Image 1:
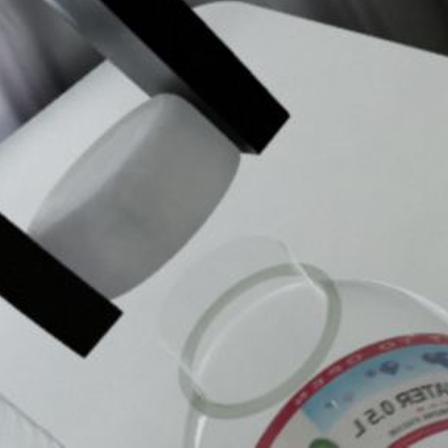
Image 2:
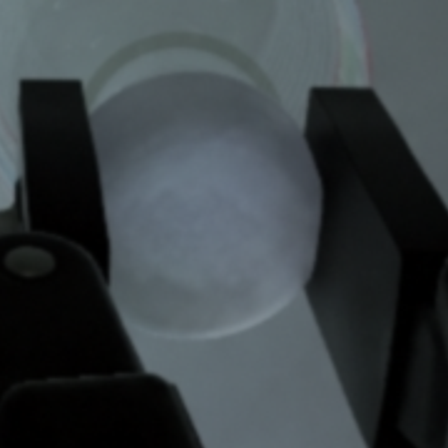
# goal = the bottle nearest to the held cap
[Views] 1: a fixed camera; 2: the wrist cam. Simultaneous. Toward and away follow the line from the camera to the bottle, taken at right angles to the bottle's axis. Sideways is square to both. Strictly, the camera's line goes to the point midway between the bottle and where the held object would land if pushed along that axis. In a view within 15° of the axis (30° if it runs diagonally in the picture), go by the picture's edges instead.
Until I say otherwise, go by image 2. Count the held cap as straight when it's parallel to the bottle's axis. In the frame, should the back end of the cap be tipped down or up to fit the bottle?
up
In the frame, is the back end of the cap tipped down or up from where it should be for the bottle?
down
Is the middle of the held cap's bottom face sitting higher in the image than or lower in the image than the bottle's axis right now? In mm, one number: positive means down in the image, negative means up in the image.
-0.3
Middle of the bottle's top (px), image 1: [224, 294]
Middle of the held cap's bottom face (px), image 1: [165, 218]
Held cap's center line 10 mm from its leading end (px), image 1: [110, 170]
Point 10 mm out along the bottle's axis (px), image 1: [187, 251]
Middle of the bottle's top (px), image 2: [183, 154]
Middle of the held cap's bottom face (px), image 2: [184, 183]
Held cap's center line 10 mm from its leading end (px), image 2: [197, 229]
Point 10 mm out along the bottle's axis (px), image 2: [186, 172]
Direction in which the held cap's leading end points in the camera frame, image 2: [0.01, -0.39, 0.92]
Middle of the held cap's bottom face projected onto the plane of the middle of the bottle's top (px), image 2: [178, 152]
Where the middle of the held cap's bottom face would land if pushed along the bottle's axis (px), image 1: [227, 292]
